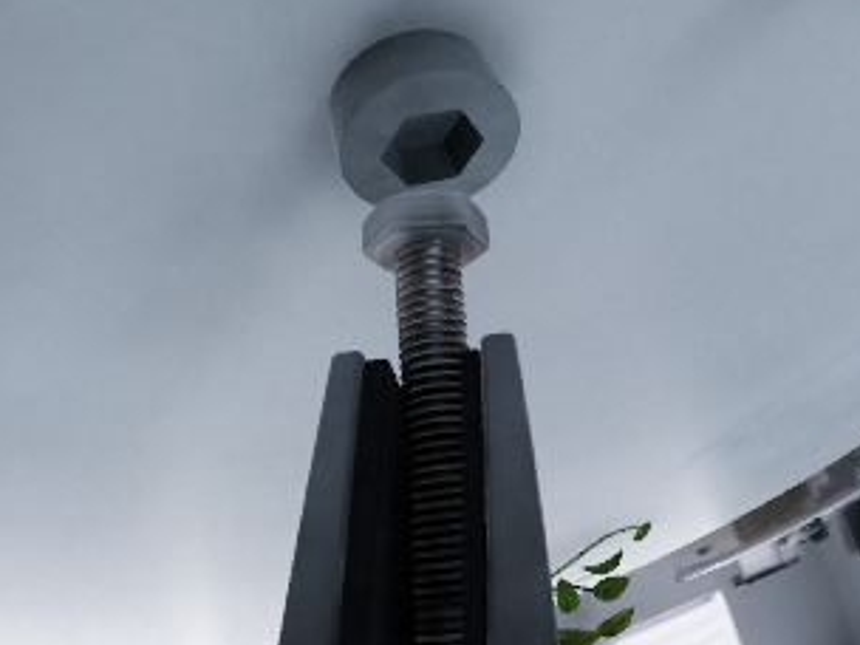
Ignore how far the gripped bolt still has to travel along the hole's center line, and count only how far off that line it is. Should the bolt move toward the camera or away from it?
away

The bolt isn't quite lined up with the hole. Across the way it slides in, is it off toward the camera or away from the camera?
toward

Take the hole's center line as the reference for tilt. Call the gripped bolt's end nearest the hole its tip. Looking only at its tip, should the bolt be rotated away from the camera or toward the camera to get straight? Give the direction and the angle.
Away from the camera, 9°

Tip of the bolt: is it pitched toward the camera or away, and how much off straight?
Toward, 9°

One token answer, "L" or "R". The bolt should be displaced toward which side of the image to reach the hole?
R

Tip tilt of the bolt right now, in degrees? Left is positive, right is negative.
-13°
